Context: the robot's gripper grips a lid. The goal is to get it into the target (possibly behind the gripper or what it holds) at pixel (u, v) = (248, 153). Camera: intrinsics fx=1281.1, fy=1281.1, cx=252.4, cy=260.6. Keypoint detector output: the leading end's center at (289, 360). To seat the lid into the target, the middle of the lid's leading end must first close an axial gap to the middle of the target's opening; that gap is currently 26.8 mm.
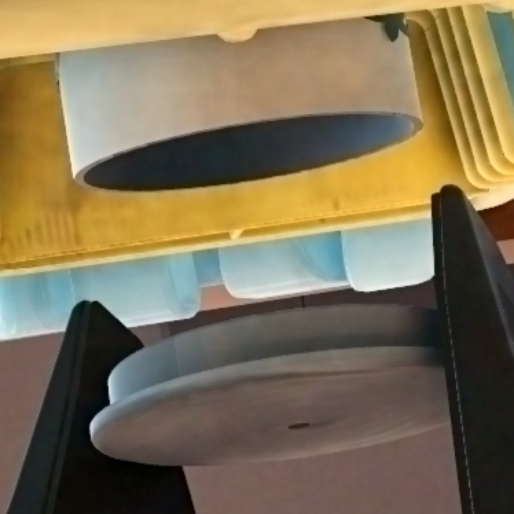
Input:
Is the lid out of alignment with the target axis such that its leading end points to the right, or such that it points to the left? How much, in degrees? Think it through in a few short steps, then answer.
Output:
Leading end at (289, 360)
10 mm back along its center line: (301, 447)
If it were straight, that would be at (303, 448)
The difference has a component of 1.8 px to the left
At about 8.93 px/mm, that's 1.8 / 8.93 = 0.2 mm
Its back end leans asin(0.2 / 10) = 1° that way, so its leading end points to the right
Answer: right, 1°
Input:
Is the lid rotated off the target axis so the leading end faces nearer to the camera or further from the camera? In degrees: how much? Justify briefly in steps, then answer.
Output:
If it were straight, the lid would be seen about 89° from end-on
It's seen about 76° from end-on
Its back end leans 89 - 76 = 13° nearer to the camera, so its leading end points further from the camera
Answer: further, 13°
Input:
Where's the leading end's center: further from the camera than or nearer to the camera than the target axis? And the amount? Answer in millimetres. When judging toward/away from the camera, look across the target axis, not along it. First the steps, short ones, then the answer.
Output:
Leading end at (289, 360), target at (248, 153)
Gap along the axis ≈ 26.8 mm
Pushed straight in, it lands at (252, 131)
Its miss has a component of 21.2 px nearer to the camera
Scale that way ≈ 1.57 px/mm
Offset = 21.2 / 1.57 = 13.5 mm
Answer: nearer, 13.5 mm
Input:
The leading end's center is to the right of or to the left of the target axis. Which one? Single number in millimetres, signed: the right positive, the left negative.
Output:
0.9
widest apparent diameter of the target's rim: 334 px
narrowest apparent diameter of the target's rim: 61 px
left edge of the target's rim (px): (83, 180)
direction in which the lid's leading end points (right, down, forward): [-0.13, -0.94, 0.33]
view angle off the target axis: 80°
